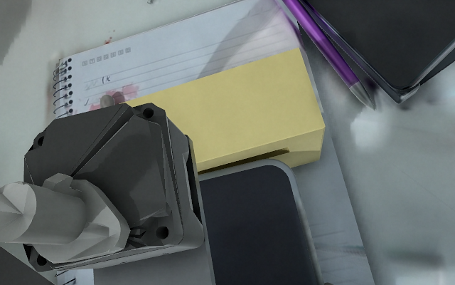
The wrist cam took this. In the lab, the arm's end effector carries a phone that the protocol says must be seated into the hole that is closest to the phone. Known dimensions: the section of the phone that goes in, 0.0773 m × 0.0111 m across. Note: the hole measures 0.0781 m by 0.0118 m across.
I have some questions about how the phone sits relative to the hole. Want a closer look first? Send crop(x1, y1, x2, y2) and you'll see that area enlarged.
crop(130, 35, 380, 285)
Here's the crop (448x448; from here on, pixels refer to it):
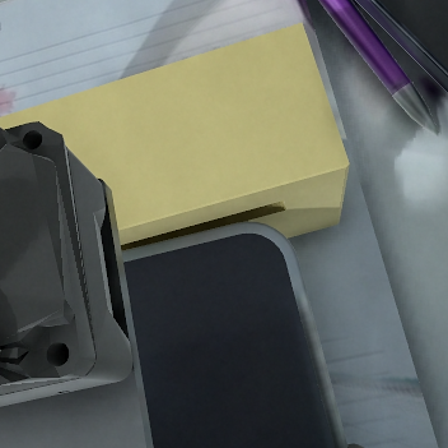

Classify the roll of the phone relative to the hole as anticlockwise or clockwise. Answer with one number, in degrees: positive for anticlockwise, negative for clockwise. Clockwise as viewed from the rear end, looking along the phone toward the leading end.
-1

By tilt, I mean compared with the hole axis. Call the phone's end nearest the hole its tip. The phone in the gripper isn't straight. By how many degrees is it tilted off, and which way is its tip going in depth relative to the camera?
4°, tip toward the camera

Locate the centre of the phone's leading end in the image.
[163, 243]

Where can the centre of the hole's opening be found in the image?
[163, 238]

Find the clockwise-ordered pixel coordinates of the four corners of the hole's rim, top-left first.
[41, 266], [284, 200], [286, 210], [56, 272]

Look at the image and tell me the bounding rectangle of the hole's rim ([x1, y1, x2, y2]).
[41, 200, 286, 272]

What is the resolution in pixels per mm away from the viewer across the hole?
0.8

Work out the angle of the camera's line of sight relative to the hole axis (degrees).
75°

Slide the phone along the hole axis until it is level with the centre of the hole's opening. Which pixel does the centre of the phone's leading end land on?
[162, 238]

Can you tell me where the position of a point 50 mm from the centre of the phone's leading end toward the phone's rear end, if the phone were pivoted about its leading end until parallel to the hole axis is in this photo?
[200, 409]
